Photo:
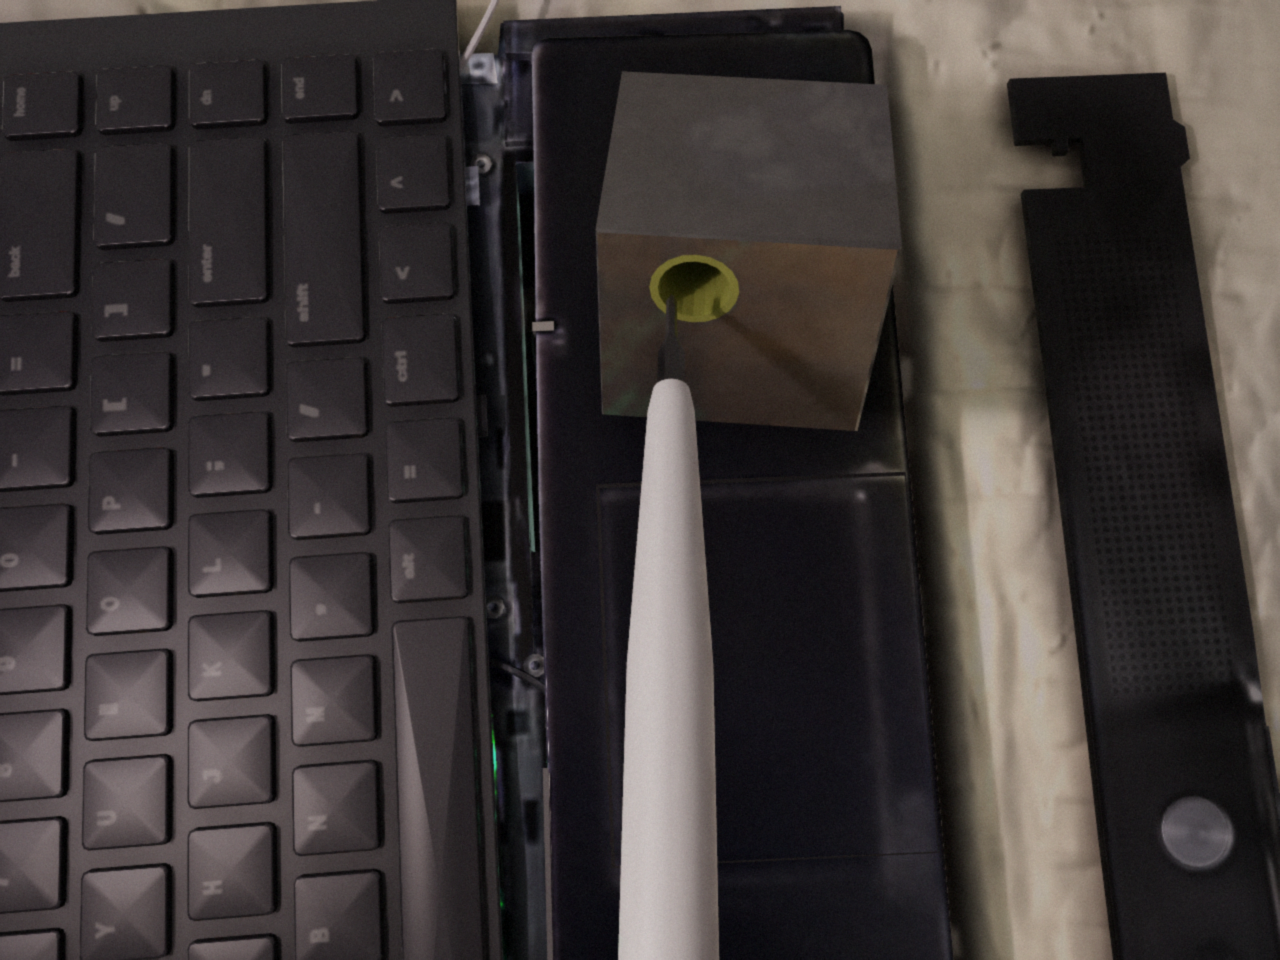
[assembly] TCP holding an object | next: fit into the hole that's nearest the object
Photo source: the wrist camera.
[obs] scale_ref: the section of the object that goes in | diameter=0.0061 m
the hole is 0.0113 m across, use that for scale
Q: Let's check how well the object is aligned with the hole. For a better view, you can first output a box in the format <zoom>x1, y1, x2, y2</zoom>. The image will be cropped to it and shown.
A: <zoom>520, 250, 800, 530</zoom>
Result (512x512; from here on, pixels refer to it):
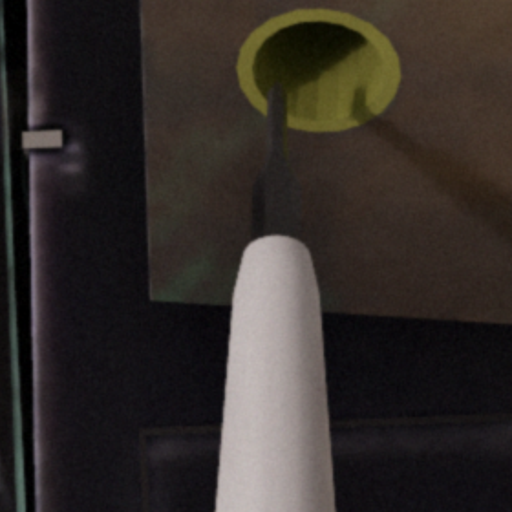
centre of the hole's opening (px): [318, 72]
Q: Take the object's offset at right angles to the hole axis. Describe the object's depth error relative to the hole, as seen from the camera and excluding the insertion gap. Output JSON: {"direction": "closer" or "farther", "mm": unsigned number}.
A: {"direction": "closer", "mm": 1.4}
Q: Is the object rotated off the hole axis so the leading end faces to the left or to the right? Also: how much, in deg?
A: 4 degrees left
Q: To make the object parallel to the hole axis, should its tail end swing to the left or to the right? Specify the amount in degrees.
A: 4 degrees left
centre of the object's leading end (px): [277, 79]
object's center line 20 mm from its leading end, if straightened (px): [260, 255]
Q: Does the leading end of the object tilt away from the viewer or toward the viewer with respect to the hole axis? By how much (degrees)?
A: 3 degrees toward
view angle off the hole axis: 42 degrees
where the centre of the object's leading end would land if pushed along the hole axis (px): [279, 56]
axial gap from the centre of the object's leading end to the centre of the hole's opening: 2.8 mm
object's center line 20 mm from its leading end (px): [276, 264]
